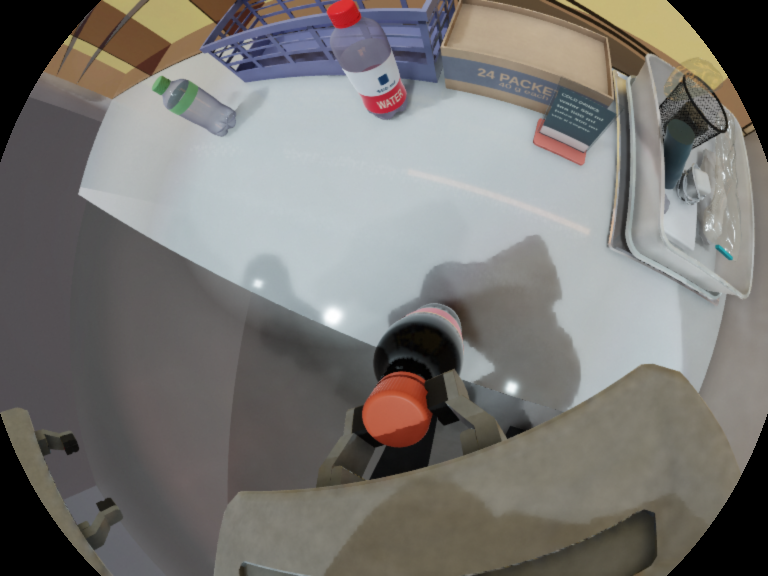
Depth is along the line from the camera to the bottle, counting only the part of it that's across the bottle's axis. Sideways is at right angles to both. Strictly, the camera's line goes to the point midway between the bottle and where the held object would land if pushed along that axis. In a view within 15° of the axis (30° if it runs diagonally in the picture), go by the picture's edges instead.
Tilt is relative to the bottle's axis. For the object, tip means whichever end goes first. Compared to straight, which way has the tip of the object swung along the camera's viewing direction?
Toward the camera

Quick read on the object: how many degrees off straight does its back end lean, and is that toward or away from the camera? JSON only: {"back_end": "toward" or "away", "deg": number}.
{"back_end": "away", "deg": 3}

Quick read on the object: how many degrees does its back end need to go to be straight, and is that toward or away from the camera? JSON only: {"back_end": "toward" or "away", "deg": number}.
{"back_end": "toward", "deg": 3}

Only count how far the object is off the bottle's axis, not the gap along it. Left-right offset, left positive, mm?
-3 mm

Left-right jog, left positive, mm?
3 mm

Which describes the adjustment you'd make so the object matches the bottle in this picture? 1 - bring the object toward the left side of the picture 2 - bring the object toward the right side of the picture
1

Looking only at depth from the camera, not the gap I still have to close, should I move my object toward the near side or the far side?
Toward the near side.

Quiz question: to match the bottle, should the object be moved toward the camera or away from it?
Toward it

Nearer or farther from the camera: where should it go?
nearer
